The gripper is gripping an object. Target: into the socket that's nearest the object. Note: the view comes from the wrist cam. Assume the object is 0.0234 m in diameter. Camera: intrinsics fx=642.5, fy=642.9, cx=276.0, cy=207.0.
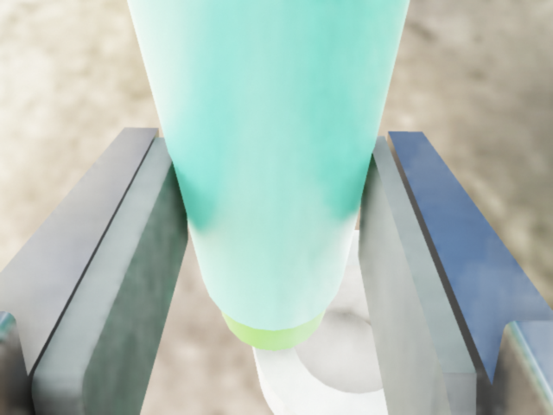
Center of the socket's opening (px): (355, 326)
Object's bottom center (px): (273, 300)
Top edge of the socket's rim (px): (352, 264)
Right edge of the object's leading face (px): (326, 300)
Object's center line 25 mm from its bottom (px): (272, 244)
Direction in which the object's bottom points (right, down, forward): [0.00, 0.47, 0.88]
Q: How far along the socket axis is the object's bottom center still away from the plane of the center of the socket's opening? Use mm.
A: Hard to tell when looking along the axis: about 0 to 8 mm. A look from the side would settle it.
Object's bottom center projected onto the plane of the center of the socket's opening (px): (273, 301)
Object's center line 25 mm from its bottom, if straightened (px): (271, 259)
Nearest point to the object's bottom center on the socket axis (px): (355, 325)
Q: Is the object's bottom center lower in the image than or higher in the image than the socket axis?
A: Higher
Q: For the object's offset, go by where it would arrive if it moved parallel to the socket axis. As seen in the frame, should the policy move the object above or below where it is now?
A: Below
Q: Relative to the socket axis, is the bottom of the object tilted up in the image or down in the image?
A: Down
